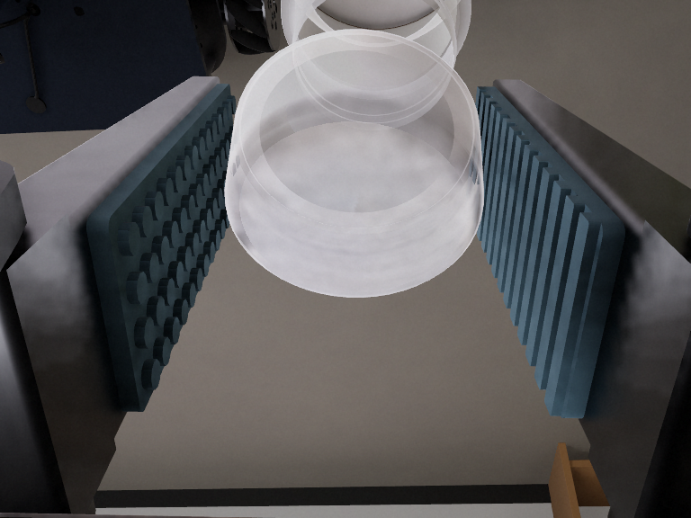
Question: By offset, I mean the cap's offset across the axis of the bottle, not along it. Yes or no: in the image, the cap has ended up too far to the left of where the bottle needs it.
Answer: Yes
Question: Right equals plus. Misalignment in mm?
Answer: -2.7 mm
